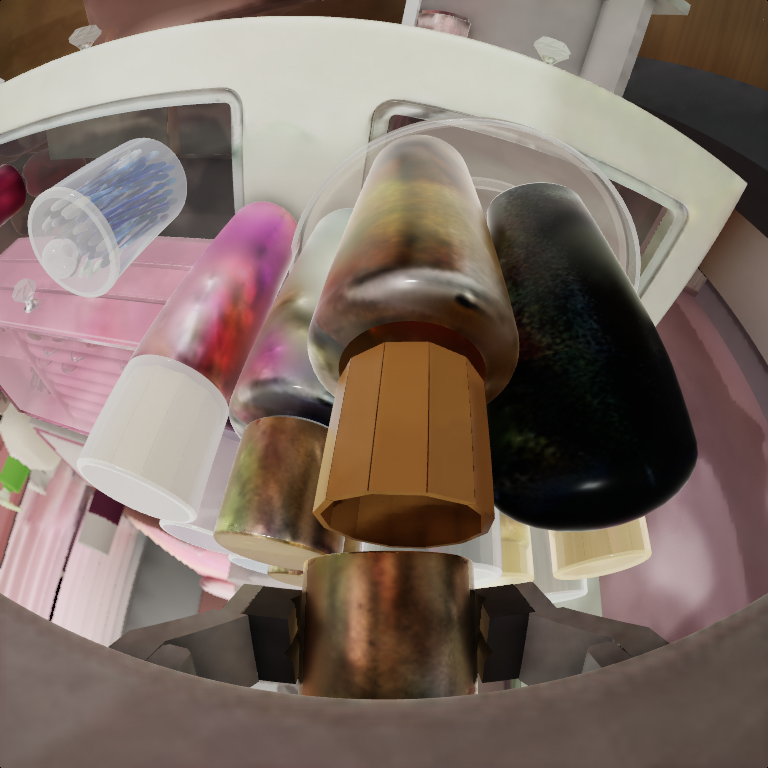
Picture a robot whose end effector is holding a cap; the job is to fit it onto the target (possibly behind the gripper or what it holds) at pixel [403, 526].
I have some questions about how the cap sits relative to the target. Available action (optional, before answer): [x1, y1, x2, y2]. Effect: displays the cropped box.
[230, 390, 570, 730]
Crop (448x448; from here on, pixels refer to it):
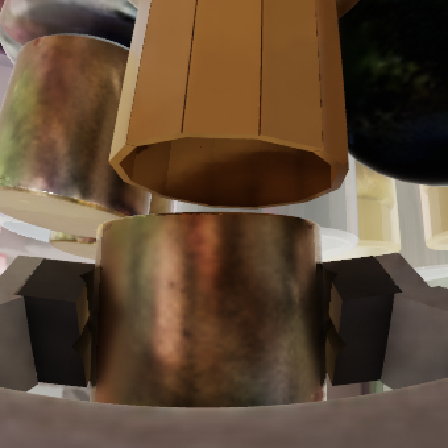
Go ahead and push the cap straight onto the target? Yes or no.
No. Swing the cap's rear end 4° left, pivoting on its leading end. Shift the cap 2.6 mm right and 21.9 mm closer to the camera. Then slide it straight on.
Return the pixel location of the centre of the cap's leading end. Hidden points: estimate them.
[208, 235]
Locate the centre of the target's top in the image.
[228, 179]
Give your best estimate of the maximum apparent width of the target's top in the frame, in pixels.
236 px
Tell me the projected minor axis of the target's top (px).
75 px
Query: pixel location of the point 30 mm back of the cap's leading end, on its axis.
[209, 396]
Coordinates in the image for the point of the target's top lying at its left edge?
[110, 170]
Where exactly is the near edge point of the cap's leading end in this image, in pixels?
[208, 211]
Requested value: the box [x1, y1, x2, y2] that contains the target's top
[110, 134, 346, 209]
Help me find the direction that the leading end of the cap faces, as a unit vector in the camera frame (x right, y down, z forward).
[0.00, -0.78, 0.62]
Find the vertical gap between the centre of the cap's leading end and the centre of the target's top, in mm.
4.0 mm
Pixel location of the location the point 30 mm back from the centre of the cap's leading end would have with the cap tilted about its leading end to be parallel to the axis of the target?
[195, 396]
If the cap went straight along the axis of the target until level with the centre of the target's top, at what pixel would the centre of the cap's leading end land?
[210, 214]
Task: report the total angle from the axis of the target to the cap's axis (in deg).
4°
